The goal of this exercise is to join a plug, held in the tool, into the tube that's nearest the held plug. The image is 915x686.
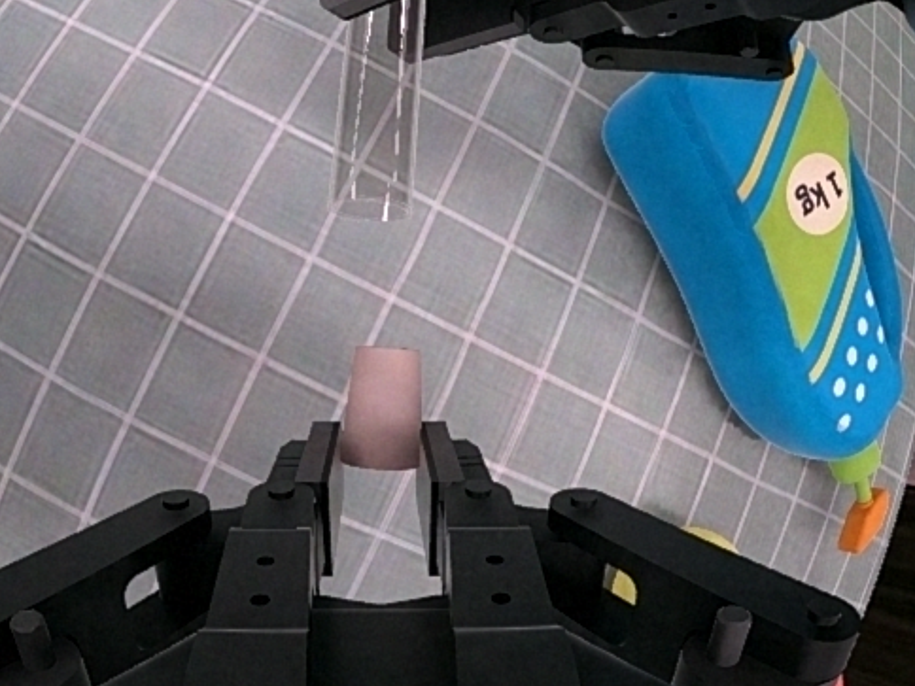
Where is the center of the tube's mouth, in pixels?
[369, 213]
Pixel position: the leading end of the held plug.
[388, 347]
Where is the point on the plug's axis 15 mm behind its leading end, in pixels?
[383, 411]
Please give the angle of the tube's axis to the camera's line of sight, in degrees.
75°
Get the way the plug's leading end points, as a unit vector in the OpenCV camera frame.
[0.06, -0.99, 0.12]
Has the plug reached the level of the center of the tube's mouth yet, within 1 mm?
No
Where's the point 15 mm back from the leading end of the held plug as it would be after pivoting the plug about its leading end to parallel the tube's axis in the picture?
[383, 411]
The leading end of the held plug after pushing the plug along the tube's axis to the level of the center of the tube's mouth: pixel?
[396, 227]
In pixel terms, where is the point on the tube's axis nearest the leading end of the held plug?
[359, 343]
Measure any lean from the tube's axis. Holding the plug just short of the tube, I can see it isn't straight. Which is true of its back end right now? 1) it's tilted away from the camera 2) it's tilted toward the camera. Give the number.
1
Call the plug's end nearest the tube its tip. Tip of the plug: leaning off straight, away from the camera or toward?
Toward
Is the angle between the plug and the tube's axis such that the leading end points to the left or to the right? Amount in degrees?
0°
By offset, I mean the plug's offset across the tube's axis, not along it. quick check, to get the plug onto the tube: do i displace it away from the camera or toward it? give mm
toward the camera, 11.4 mm
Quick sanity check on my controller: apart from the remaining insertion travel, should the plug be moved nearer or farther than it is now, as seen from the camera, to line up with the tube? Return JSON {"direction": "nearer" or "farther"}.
{"direction": "nearer"}
